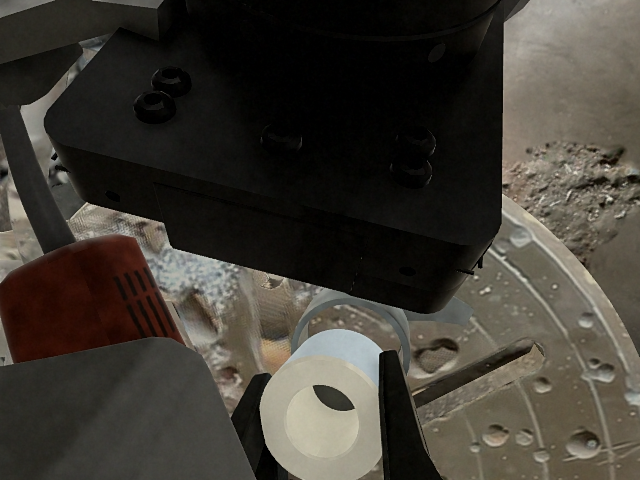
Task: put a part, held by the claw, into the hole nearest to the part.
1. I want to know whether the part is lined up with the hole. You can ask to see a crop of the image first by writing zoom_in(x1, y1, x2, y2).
zoom_in(230, 260, 450, 480)
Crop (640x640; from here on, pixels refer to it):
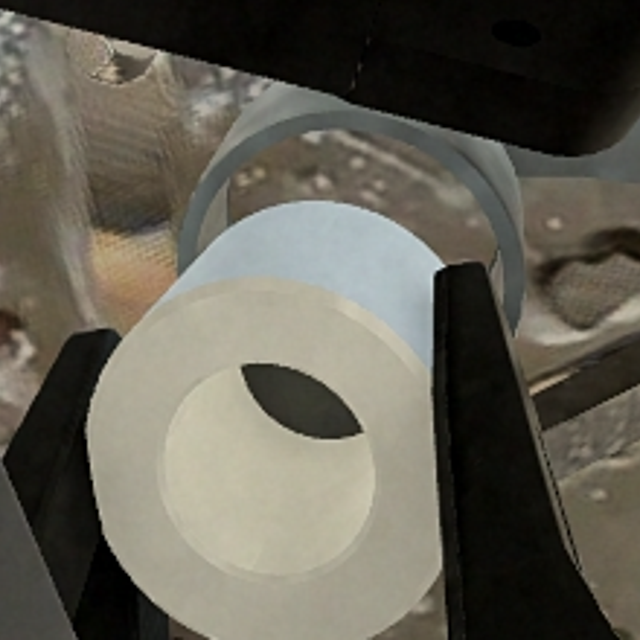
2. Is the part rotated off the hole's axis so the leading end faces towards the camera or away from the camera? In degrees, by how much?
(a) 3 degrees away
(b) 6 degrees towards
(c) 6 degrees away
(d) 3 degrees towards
c
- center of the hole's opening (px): [346, 278]
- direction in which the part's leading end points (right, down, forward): [0.20, -0.04, 0.98]
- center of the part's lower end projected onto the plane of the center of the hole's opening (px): [327, 336]
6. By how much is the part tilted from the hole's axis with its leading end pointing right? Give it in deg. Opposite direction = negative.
4
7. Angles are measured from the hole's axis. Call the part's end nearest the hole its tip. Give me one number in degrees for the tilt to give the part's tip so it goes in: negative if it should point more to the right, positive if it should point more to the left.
+4°
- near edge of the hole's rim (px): [383, 134]
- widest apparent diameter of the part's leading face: 315 px
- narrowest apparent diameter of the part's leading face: 292 px
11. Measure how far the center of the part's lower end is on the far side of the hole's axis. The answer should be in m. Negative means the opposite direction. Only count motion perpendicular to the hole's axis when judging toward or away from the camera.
0.007
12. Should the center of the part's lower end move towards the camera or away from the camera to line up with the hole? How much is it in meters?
towards, 0.007 m
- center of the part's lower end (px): [324, 351]
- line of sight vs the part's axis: 21 degrees
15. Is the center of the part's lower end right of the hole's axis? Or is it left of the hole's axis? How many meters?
0.000 m
